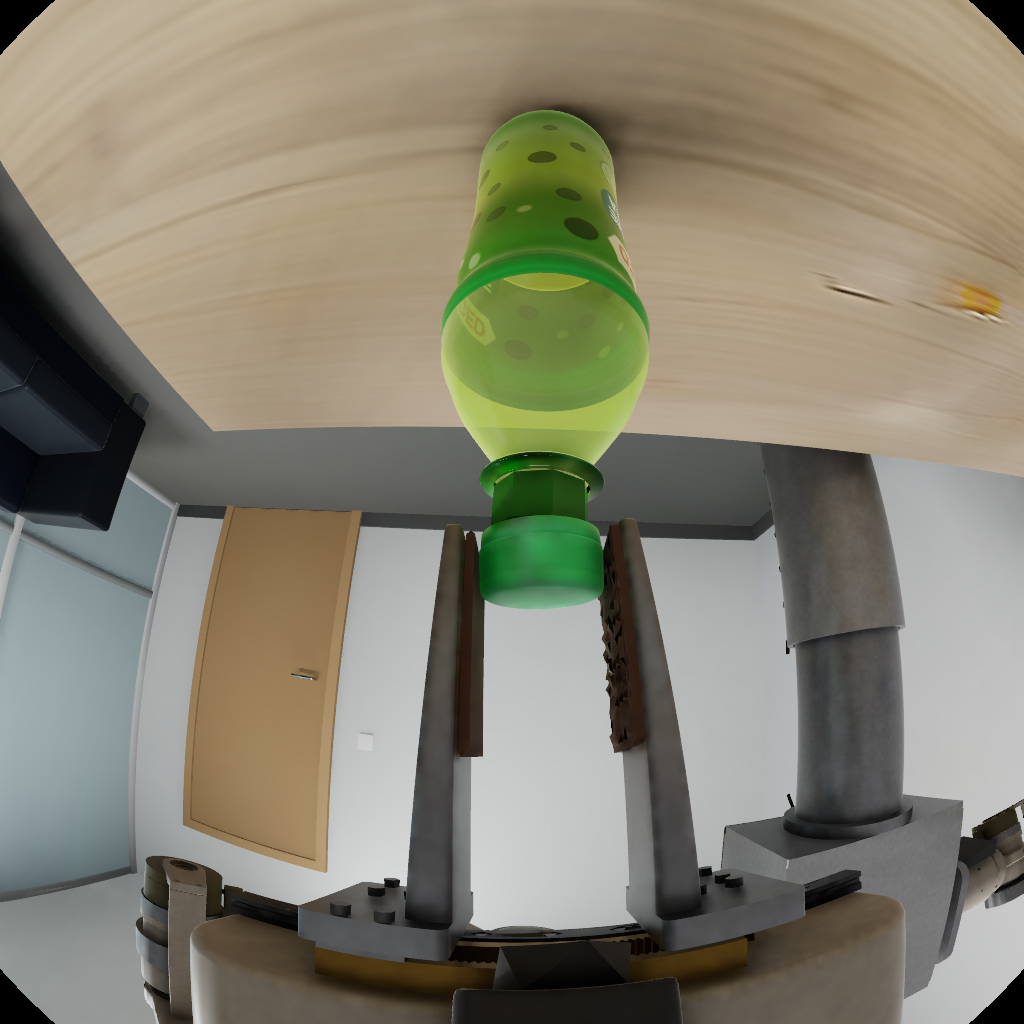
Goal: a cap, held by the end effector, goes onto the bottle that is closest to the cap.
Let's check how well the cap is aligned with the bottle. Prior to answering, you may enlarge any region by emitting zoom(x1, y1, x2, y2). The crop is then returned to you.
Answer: zoom(440, 480, 600, 640)
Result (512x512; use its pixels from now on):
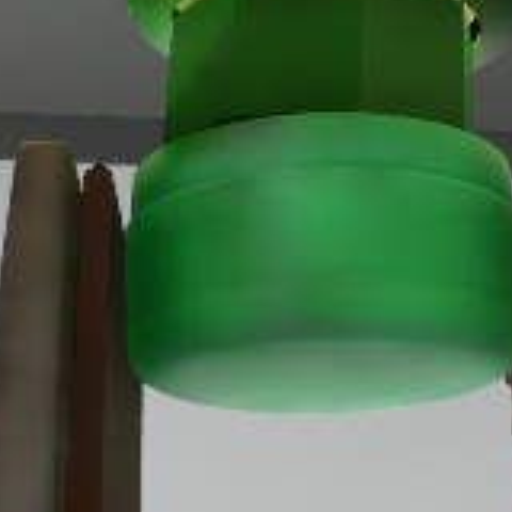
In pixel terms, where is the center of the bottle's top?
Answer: x=321, y=170
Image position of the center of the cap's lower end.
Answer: x=321, y=185
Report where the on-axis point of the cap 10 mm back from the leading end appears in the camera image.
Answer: x=325, y=310
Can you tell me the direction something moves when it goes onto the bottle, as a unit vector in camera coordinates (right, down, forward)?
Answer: [0.05, -0.92, 0.39]
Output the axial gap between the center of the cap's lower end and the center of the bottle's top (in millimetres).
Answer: 1.4
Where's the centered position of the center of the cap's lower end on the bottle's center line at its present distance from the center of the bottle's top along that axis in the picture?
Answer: x=321, y=187
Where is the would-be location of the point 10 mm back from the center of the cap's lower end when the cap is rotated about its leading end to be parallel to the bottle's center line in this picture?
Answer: x=317, y=310
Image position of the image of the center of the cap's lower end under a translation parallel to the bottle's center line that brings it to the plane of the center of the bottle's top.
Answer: x=322, y=167
